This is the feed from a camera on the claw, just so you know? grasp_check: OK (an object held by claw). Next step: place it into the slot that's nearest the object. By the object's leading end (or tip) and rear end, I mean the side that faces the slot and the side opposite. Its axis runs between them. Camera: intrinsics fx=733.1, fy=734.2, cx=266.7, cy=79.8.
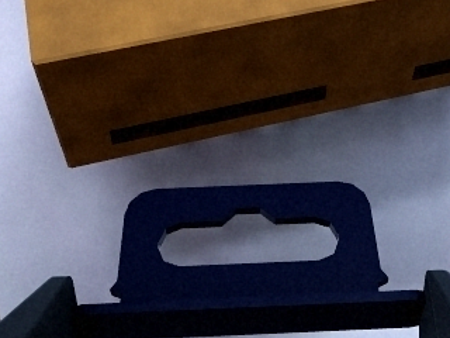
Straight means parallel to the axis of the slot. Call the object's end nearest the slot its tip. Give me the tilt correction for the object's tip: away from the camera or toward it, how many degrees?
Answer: Toward the camera, 7°
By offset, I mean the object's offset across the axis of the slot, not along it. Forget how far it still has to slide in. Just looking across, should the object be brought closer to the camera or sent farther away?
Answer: farther away
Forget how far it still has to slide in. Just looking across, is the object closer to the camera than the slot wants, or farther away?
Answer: closer
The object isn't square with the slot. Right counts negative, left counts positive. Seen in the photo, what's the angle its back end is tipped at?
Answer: 13°
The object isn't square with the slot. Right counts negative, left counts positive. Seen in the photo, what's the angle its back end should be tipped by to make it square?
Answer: -13°
